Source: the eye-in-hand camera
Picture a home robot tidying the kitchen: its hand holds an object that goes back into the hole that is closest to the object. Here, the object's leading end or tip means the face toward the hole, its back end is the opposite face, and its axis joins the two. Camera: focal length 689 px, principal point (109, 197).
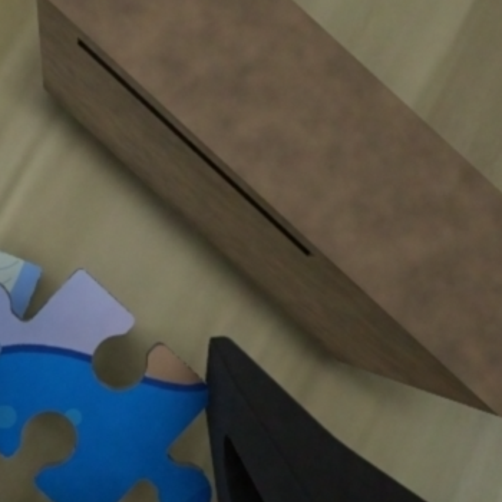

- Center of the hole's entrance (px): (193, 148)
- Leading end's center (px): (148, 329)
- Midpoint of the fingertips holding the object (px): (83, 370)
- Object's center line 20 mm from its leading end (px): (64, 421)
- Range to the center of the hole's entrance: 11.8 cm
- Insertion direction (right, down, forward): [0.68, -0.73, 0.12]
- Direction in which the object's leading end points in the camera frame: [0.68, -0.73, 0.03]
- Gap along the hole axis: 27.8 mm
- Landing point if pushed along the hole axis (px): (260, 204)

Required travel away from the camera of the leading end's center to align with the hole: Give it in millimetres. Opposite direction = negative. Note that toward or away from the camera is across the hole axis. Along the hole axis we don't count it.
0.9

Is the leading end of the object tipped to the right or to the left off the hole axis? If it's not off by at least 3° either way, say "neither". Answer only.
neither

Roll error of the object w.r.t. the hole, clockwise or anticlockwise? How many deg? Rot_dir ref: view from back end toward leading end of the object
2.0° clockwise

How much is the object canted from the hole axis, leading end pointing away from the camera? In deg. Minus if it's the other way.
-5.3

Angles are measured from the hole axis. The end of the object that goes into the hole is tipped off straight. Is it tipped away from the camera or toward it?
toward
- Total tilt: 5.4°
